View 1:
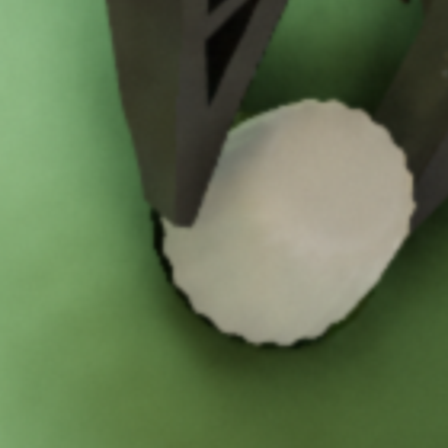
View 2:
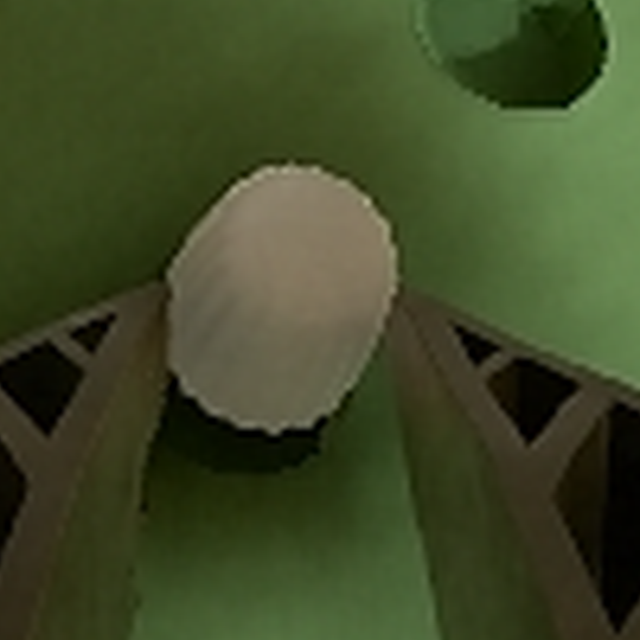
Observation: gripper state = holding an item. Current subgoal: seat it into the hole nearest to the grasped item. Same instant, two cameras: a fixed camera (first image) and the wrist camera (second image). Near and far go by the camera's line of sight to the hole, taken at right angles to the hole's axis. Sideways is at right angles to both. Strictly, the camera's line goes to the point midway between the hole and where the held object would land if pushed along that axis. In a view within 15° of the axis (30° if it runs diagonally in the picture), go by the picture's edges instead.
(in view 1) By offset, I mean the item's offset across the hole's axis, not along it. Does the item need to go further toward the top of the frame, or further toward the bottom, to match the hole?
Further toward the top
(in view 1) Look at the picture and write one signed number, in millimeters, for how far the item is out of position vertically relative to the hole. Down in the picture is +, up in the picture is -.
+1 mm
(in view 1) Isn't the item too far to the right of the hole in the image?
No
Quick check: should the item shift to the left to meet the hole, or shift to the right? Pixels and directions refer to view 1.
It should shift to the right.
